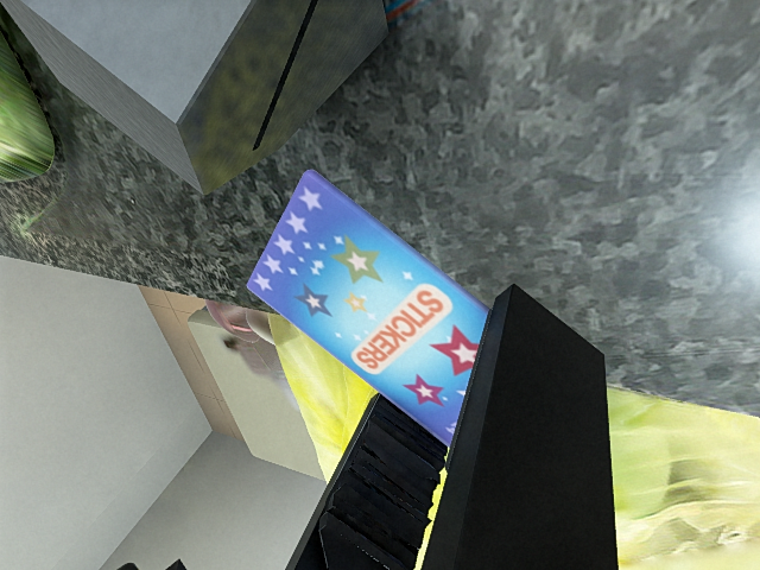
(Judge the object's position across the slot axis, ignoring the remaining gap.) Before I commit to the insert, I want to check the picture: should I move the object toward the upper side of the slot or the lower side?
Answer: Move it toward the upper side in the picture.
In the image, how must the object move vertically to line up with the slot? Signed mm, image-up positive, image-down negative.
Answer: +34 mm
